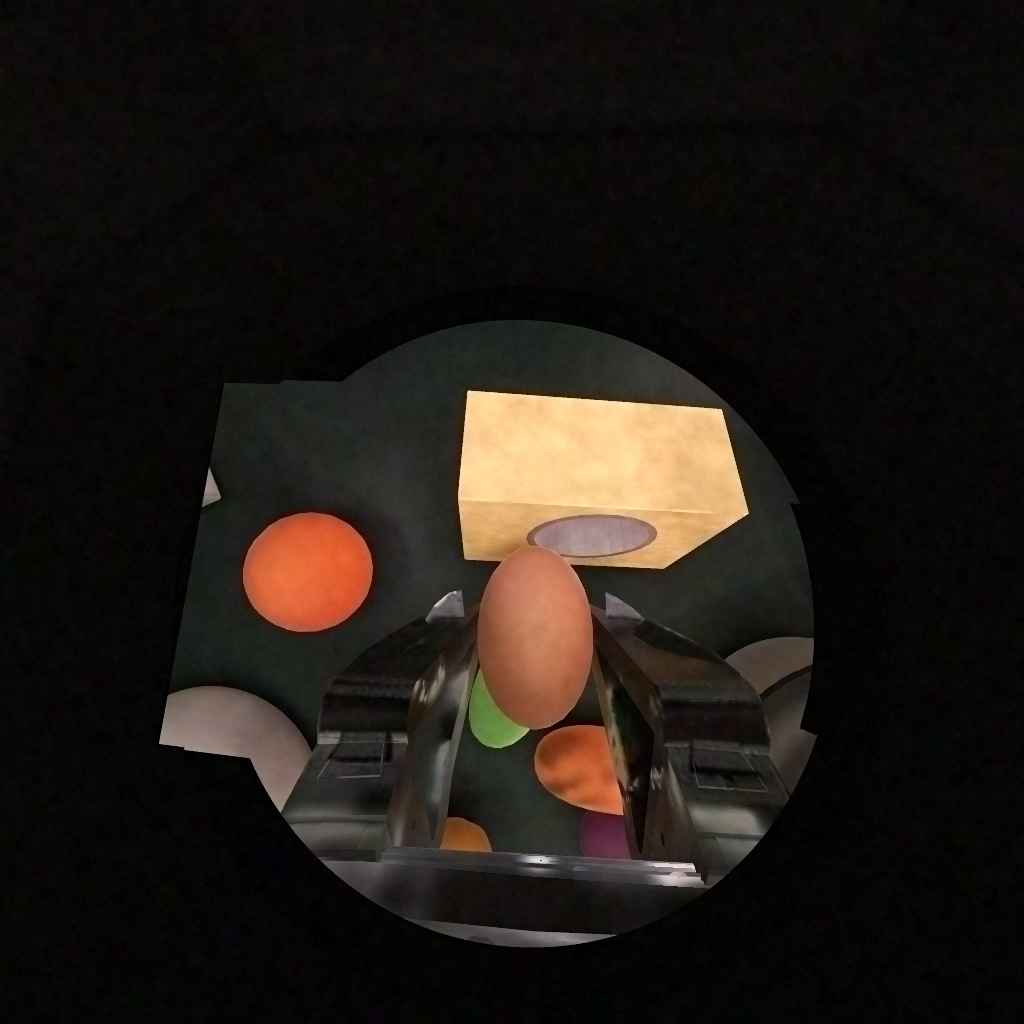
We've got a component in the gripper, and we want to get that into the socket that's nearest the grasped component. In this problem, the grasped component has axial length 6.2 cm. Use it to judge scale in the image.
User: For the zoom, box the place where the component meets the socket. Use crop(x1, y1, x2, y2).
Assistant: crop(380, 440, 730, 790)
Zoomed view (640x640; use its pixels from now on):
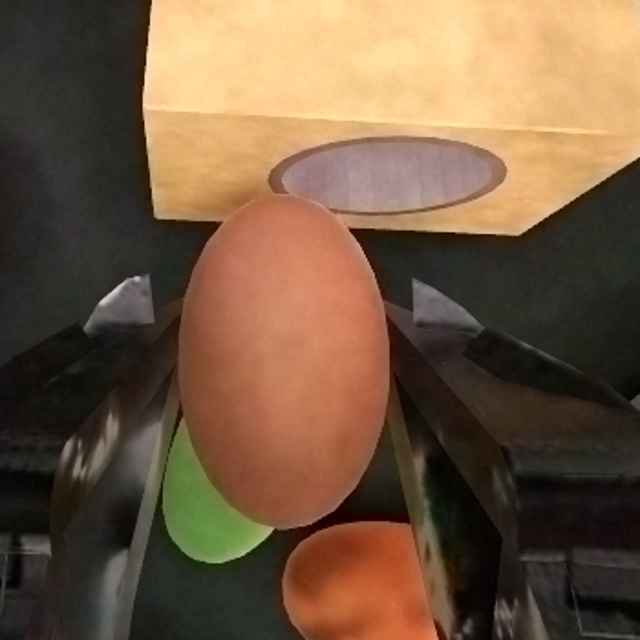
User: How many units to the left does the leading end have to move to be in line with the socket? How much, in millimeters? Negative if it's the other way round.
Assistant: -21.7
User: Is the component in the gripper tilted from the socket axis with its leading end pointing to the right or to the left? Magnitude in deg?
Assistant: left, 1°
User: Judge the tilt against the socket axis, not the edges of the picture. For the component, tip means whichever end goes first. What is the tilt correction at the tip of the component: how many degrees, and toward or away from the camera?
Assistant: 6° toward the camera
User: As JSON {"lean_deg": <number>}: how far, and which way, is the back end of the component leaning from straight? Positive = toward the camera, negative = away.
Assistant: {"lean_deg": 6}
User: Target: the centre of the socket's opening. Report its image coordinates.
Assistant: (384, 181)
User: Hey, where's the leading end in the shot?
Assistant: (283, 199)
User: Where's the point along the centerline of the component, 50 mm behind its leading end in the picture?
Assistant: (284, 453)
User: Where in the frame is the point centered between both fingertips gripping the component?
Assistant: (288, 337)
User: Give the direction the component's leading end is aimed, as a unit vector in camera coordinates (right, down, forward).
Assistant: [0.03, -0.86, 0.52]
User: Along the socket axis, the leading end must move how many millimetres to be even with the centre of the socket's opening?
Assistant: 3.8 mm
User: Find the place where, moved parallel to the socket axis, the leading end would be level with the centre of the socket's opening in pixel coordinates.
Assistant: (283, 182)
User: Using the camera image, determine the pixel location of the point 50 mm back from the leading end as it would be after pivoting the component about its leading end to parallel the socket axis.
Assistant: (284, 455)
